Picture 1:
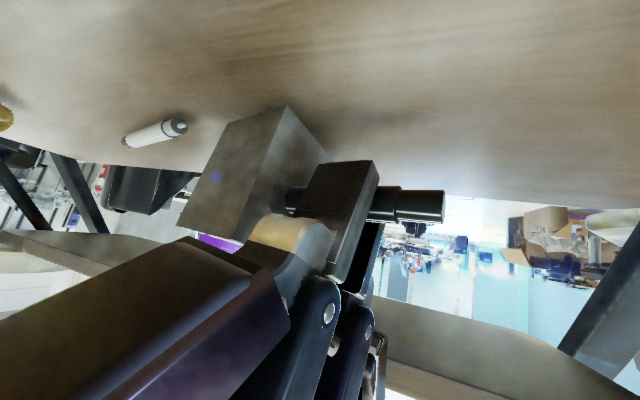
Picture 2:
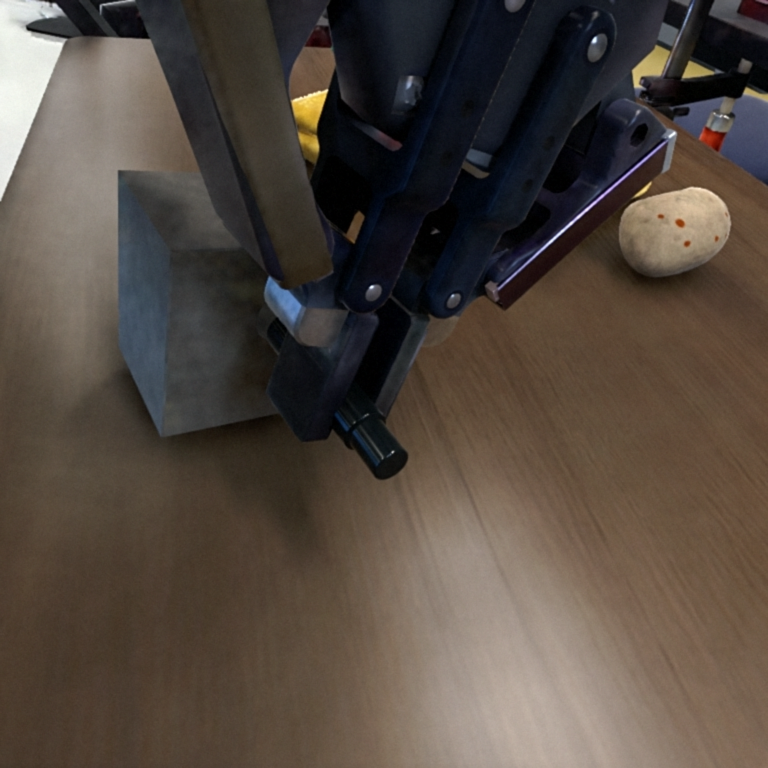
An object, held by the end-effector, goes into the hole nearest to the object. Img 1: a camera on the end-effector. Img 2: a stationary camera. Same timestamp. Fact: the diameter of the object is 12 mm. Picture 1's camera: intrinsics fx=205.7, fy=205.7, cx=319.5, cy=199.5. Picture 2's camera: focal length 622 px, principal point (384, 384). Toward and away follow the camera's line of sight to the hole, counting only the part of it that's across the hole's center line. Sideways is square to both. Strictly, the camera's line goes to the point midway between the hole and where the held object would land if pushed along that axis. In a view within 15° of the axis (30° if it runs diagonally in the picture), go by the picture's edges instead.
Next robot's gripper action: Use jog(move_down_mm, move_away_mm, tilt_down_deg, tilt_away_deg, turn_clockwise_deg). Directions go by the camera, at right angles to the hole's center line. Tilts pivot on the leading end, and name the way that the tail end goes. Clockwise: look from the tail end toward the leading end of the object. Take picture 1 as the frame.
jog(-0.2, -1.5, 0, 1, 0)
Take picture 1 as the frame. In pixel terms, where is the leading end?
(293, 200)
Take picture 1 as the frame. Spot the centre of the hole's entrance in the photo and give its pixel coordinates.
(283, 199)
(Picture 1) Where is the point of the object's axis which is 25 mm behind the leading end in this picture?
(344, 202)
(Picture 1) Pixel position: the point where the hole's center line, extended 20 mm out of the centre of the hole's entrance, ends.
(319, 201)
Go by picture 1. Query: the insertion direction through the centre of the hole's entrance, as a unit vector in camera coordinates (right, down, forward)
[-0.81, -0.03, 0.58]
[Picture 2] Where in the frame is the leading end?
(285, 329)
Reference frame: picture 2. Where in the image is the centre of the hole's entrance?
(282, 317)
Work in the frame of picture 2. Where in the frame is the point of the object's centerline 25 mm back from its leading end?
(327, 383)
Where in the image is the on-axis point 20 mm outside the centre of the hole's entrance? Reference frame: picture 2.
(314, 358)
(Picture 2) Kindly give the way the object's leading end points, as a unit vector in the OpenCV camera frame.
[-0.53, -0.61, 0.58]
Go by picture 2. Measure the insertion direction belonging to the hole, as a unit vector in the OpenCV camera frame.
[-0.52, -0.62, 0.59]
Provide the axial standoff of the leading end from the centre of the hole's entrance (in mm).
5.1 mm
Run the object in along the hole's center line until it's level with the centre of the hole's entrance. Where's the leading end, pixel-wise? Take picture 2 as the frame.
(278, 319)
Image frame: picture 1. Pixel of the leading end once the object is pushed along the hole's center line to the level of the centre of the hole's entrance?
(285, 200)
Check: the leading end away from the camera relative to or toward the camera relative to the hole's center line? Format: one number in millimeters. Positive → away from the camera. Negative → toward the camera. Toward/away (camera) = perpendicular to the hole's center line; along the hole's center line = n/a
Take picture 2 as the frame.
-0.6
